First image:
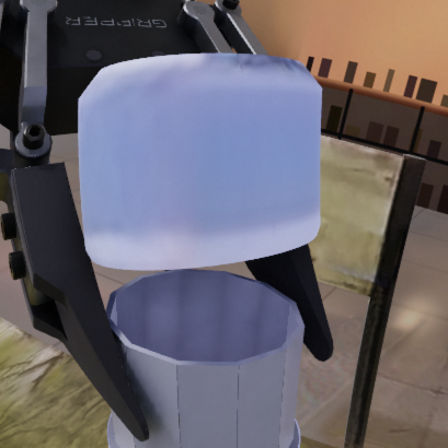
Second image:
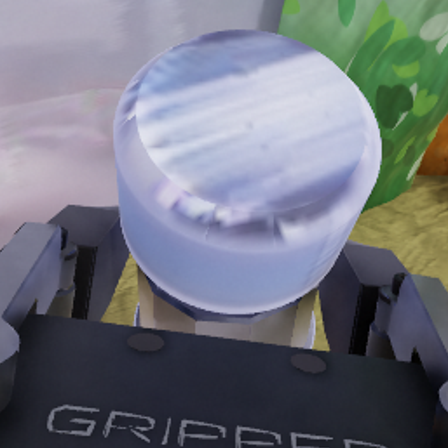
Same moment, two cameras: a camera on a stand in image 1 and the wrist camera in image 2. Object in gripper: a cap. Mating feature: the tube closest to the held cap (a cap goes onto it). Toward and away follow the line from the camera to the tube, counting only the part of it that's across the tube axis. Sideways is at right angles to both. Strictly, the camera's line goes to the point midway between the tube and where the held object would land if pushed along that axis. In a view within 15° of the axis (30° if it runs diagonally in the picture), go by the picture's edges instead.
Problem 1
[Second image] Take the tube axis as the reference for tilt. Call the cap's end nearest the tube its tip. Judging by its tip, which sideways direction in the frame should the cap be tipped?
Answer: Right
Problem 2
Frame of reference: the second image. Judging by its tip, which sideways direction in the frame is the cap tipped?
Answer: Left
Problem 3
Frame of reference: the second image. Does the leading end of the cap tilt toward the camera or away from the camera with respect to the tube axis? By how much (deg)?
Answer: away, 13.1°
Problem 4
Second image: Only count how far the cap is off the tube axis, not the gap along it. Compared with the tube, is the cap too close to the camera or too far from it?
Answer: Too close
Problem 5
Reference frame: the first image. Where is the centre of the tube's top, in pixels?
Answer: [204, 310]
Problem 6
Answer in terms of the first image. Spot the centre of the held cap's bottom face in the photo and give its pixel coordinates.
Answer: [203, 239]
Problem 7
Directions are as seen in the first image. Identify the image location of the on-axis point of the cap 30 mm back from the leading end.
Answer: [200, 92]
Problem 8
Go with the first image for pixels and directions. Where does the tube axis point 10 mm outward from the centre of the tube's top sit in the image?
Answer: [207, 266]
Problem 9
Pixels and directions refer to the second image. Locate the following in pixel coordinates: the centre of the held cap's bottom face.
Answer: [235, 204]
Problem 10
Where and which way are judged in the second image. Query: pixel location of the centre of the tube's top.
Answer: [231, 241]
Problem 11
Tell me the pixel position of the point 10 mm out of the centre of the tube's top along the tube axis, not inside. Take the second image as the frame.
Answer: [233, 213]
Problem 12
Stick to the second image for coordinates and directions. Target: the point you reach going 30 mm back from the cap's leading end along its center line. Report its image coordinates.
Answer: [251, 125]
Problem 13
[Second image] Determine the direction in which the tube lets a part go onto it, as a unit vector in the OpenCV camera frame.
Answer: [-0.09, 0.82, 0.57]
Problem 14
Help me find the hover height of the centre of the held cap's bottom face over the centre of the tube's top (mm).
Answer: 15 mm
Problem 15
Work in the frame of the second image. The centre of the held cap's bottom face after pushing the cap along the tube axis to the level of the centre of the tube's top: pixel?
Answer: [231, 248]
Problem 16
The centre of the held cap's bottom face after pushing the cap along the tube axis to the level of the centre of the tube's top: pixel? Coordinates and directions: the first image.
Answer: [198, 306]
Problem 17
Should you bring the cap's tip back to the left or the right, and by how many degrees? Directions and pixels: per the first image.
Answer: The left, 10.2°
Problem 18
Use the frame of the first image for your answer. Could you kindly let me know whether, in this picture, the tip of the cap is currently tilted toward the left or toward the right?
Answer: The tip is tilted toward the right.
